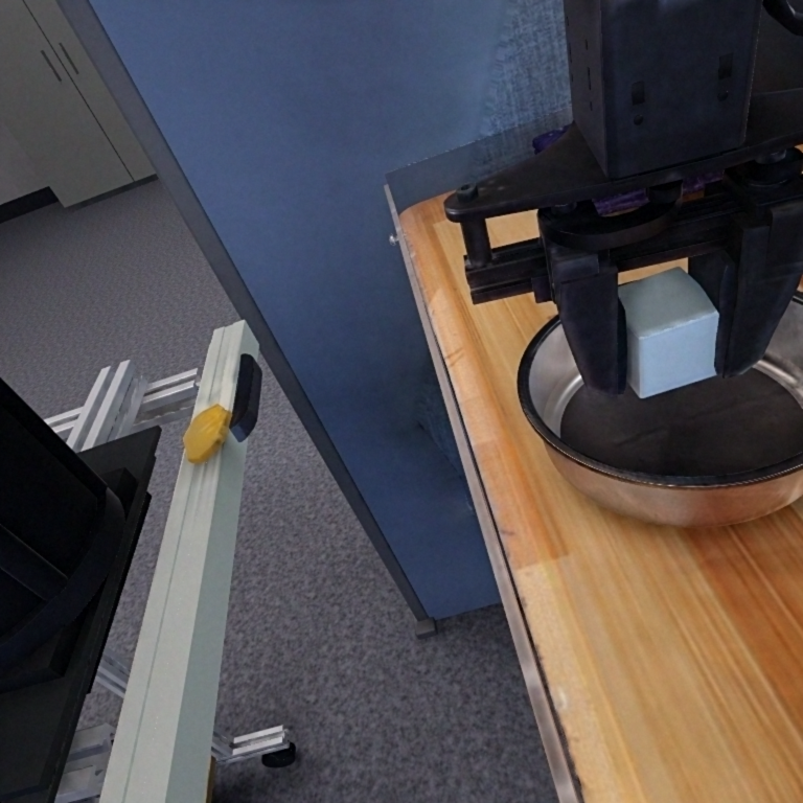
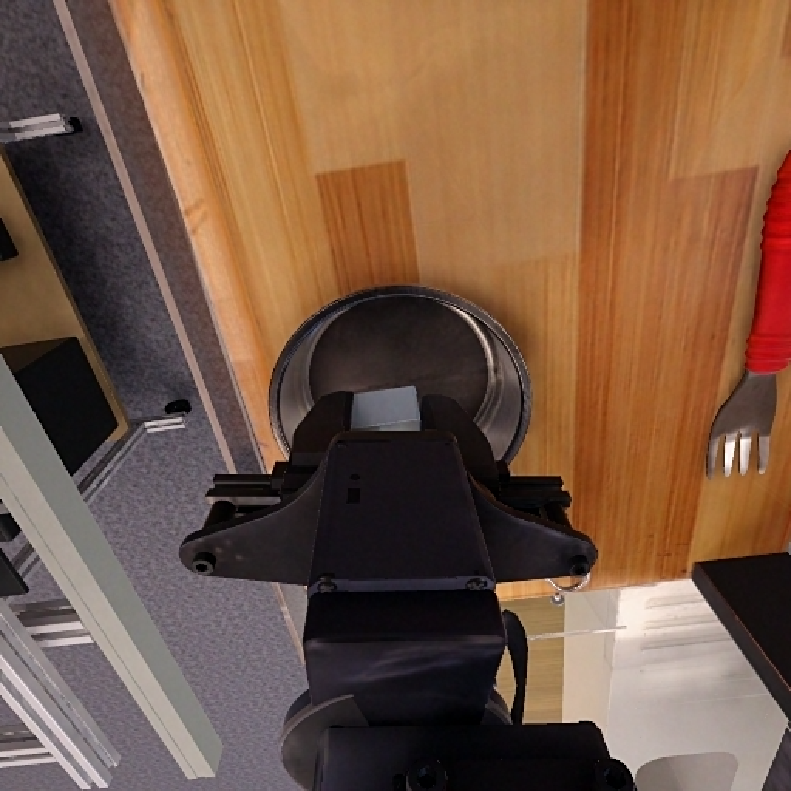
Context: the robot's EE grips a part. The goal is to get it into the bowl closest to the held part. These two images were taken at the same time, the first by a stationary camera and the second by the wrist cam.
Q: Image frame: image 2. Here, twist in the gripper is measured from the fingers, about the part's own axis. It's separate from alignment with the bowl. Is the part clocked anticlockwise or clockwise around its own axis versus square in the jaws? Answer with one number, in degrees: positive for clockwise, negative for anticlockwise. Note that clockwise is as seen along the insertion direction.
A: -10.8

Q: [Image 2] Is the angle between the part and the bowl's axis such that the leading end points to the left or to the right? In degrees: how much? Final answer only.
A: 0.5 deg left

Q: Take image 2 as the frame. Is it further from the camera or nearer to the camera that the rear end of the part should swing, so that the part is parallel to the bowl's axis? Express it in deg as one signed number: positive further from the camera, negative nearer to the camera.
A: -1.2
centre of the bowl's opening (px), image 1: (675, 361)
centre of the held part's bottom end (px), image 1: (658, 362)
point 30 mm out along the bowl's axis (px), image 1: (676, 275)
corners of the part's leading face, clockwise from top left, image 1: (603, 351), (676, 328), (721, 375), (639, 401)
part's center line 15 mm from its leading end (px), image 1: (659, 323)
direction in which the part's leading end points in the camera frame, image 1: [0.29, 0.71, 0.65]
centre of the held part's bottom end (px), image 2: (387, 418)
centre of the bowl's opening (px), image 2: (400, 415)
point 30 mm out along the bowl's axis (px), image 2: (402, 464)
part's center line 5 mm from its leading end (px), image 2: (387, 426)
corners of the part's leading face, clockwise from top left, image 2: (347, 394), (414, 383), (423, 442), (361, 451)
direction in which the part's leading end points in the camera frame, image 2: [-0.03, -0.48, 0.88]
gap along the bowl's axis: 1.2 mm
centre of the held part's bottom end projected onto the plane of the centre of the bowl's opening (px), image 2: (387, 417)
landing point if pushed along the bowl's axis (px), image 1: (658, 365)

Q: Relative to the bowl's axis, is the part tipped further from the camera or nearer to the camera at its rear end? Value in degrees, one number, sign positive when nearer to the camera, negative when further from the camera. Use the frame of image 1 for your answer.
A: +1.0

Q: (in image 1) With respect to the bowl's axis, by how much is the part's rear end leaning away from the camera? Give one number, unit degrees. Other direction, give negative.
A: -1.0
